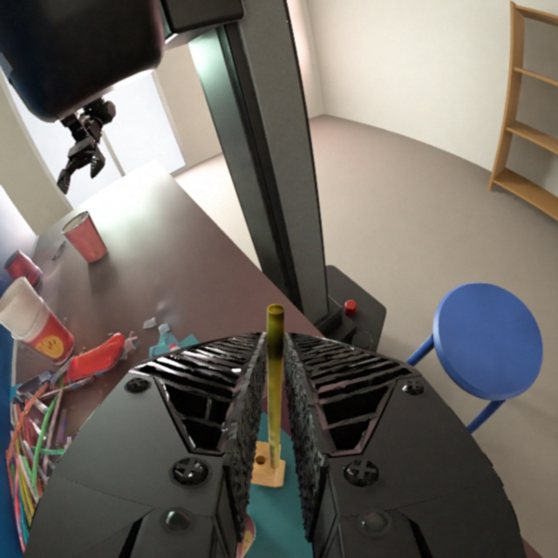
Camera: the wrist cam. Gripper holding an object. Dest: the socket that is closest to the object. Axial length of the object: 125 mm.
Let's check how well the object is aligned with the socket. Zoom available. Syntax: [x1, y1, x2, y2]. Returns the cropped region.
[240, 420, 340, 520]
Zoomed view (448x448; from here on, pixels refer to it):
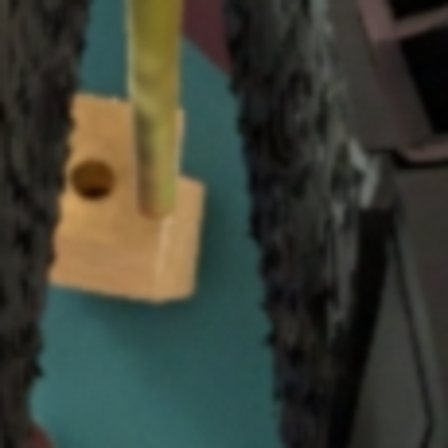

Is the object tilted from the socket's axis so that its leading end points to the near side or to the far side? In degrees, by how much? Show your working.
If it were straight, the object would be seen about 18° from end-on
It's seen about 23° from end-on
Its rear end leans 23 - 18 = 5° to the far side, so its leading end points to the near side
So: near side, 5°

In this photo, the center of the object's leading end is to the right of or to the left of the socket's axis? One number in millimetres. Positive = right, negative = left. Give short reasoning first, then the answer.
Leading end at [155, 202], socket at [92, 179]
Gap along the axis ≈ 5.7 mm
Pushed straight in, it lands at [154, 213]
Its miss has a component of 60.5 px right
Scale that way ≈ 6.68 px/mm
Offset = 60.5 / 6.68 = 9.1 mm
So: 9.1

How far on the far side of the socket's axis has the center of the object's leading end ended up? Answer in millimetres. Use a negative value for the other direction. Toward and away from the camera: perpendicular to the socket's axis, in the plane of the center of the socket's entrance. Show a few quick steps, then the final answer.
Leading end at [155, 202], socket at [92, 179]
Gap along the axis ≈ 5.7 mm
Pushed straight in, it lands at [154, 213]
Its miss has a component of 35.4 px to the near side
Scale that way ≈ 5.94 px/mm
Offset = 35.4 / 5.94 = 6.0 mm
So: -6.0

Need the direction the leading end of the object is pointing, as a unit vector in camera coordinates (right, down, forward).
[-0.02, 0.88, 0.47]

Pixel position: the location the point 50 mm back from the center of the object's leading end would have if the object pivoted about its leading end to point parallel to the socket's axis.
[158, 71]

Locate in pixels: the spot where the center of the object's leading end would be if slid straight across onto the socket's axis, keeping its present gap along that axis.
[91, 168]

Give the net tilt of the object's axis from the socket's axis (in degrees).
5°
